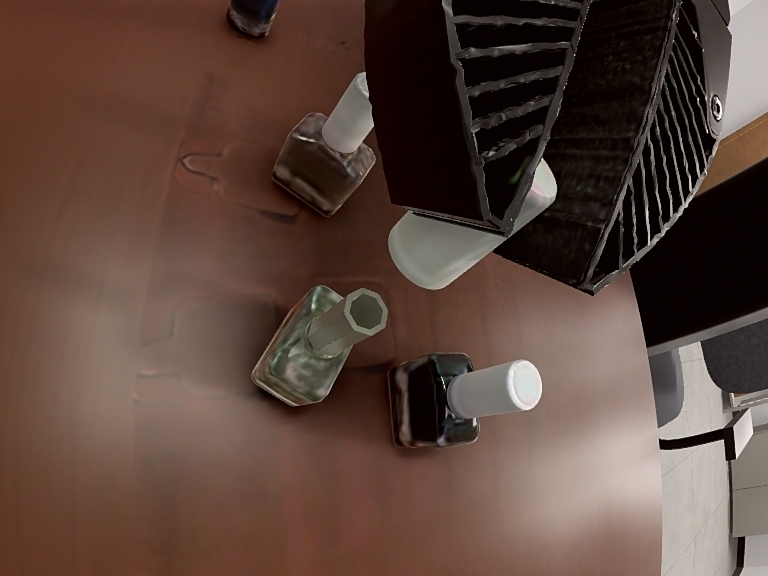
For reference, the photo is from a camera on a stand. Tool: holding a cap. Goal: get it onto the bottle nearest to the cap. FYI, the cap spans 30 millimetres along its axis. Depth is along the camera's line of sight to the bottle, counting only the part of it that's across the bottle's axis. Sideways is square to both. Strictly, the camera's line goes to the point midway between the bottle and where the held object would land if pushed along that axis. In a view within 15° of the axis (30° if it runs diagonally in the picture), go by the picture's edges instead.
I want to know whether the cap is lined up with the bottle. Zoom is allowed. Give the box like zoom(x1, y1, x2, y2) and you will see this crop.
zoom(290, 210, 480, 400)
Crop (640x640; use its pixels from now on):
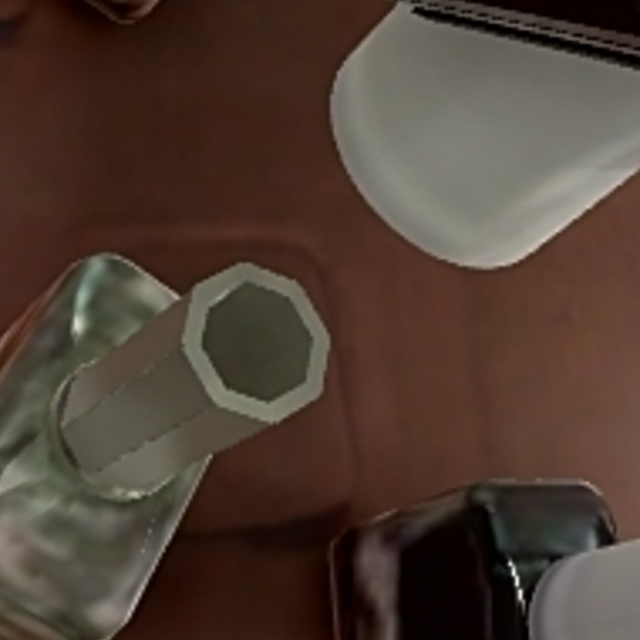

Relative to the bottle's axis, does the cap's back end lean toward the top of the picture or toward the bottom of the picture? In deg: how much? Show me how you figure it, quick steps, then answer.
Leading end at [446, 148]
10 mm back along its center line: [545, 58]
If it were straight, that would be at [547, 76]
The difference has a component of 16.9 px toward the top of the picture
At about 18.05 px/mm, that's 16.9 / 18.05 = 0.9 mm
Its back end leans asin(0.9 / 10) = 5° that way, so its leading end points toward the bottom of the picture
Answer: 5° up

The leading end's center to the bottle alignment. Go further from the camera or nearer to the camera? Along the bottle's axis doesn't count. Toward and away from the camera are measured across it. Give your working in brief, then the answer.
Leading end at [446, 148], bottle at [257, 341]
Gap along the axis ≈ 23.4 mm
Pushed straight on, it lands at [270, 273]
Its miss has a component of 48.5 px further from the camera
Scale that way ≈ 11.4 px/mm
Offset = 48.5 / 11.4 = 4.3 mm
Answer: nearer
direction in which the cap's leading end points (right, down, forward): [-0.49, 0.44, 0.75]
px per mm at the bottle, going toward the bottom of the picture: 13.8
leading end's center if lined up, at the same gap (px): [437, 229]
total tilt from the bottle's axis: 7°
